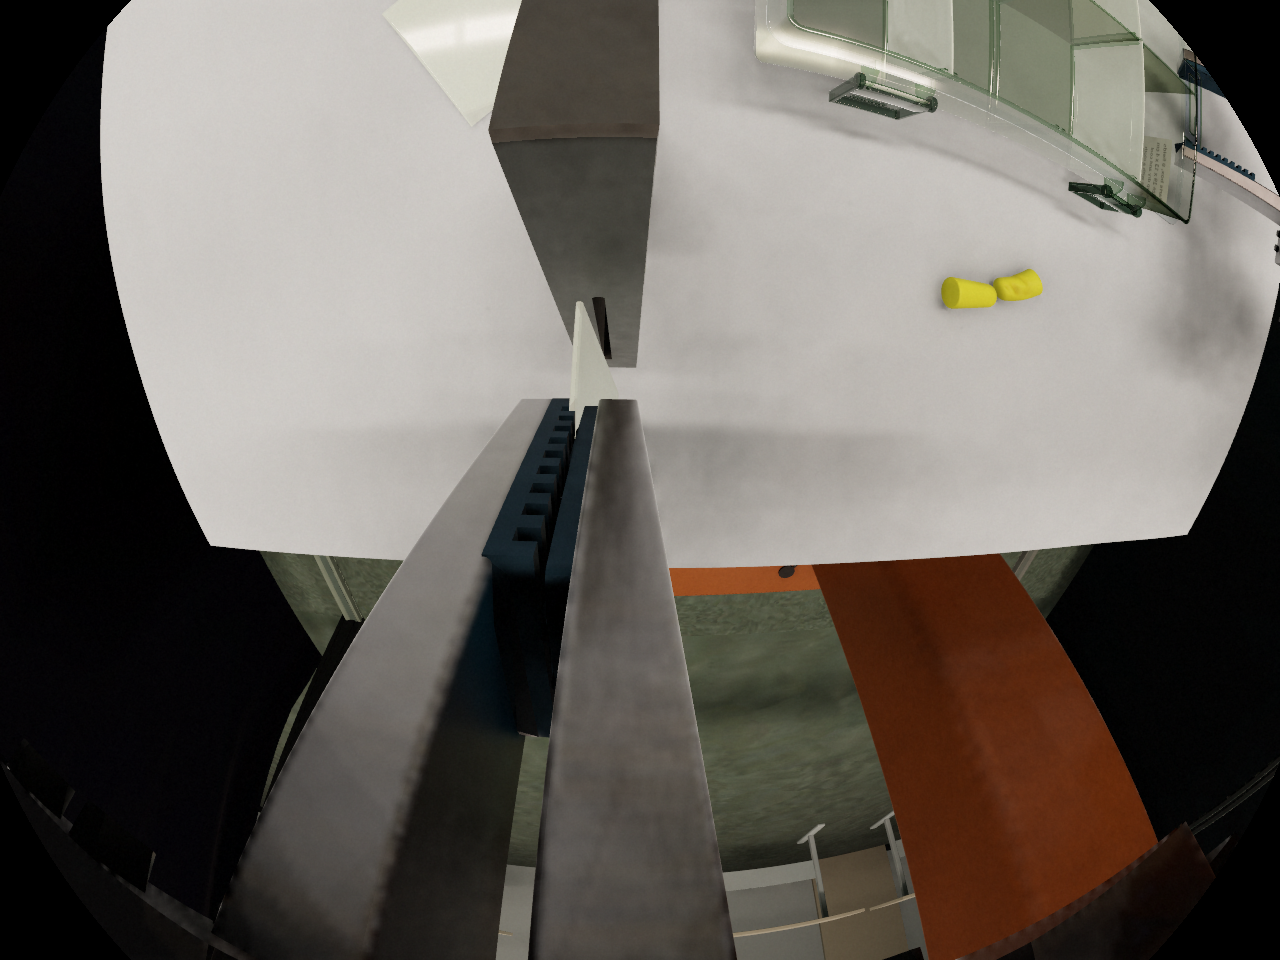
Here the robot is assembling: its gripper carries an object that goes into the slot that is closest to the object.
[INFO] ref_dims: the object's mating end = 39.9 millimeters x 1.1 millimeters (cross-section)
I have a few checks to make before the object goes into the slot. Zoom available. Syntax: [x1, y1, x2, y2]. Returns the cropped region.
[480, 200, 720, 440]
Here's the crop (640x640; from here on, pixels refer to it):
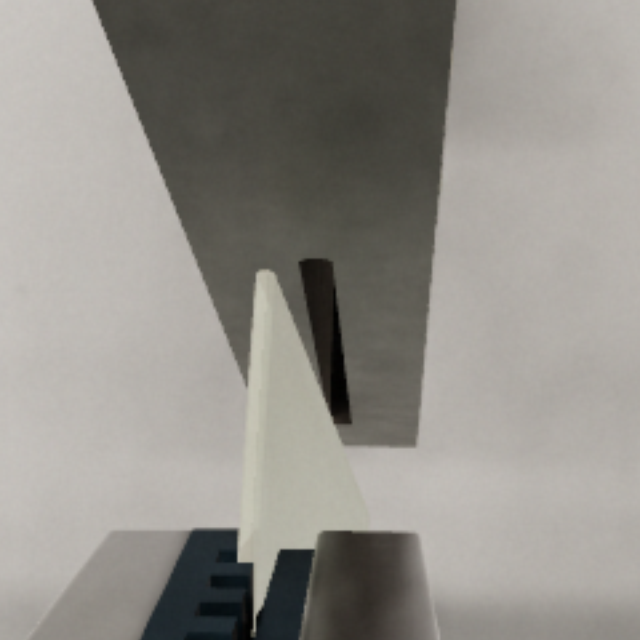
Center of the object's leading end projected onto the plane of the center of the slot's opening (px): x=325, y=340
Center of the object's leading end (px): x=323, y=407
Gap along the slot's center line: 5.1 mm
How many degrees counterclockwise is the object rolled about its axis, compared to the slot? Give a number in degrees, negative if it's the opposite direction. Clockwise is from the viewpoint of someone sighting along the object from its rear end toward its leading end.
7.3
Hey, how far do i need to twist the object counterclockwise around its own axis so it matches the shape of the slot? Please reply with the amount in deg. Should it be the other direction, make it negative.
-7.3
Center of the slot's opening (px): x=330, y=358
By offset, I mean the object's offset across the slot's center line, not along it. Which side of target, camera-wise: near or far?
Near.
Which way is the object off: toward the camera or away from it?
Toward the camera, 4.5 mm.
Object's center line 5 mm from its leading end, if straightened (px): x=321, y=476
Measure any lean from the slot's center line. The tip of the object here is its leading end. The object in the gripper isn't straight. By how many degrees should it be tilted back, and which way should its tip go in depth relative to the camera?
8.7°, tip toward the camera
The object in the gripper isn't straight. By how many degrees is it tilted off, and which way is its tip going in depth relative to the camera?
8.7°, tip away from the camera
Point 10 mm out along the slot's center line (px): x=326, y=487
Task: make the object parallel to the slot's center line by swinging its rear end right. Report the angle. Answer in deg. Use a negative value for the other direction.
0.7
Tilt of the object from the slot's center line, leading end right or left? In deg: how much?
Right, 0.7°
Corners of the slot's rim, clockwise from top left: x=298, y=258, x=332, y=258, x=352, y=424, x=329, y=424
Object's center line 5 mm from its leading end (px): x=320, y=473
